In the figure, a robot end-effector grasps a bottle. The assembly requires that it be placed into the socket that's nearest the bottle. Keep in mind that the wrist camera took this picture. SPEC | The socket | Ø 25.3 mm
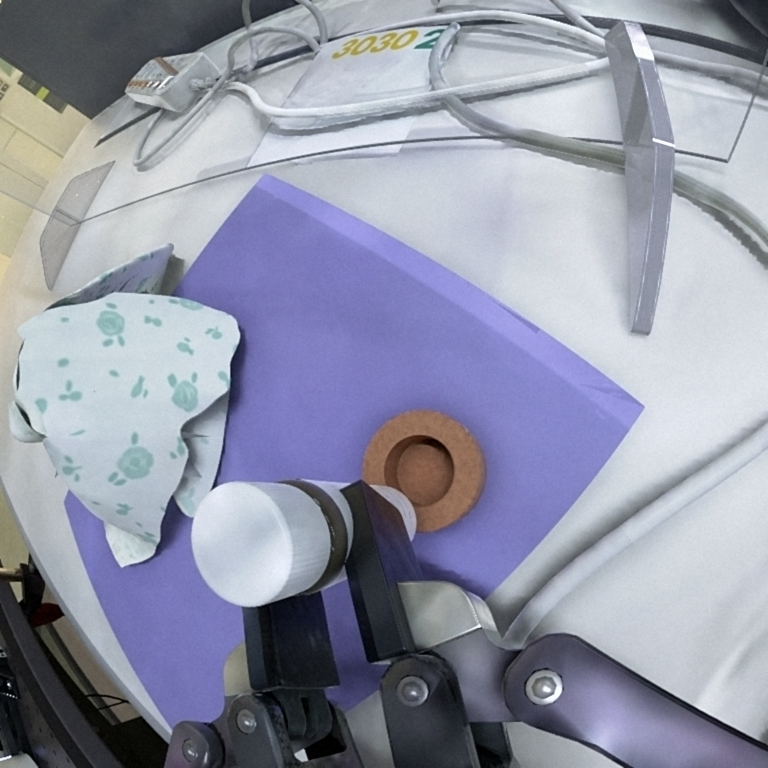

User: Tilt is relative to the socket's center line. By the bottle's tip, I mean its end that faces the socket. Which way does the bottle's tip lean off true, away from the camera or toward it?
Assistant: Away
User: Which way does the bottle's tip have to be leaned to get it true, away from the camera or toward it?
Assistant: Toward
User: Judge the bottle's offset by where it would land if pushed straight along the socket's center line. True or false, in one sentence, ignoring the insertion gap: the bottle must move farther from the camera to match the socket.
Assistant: False, it must not move farther from the camera.
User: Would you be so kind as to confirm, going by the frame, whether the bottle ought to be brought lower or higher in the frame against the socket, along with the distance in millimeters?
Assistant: Higher, 16 mm
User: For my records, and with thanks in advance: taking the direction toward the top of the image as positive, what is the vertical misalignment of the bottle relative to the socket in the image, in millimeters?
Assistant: -16 mm
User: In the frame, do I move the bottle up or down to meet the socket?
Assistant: up
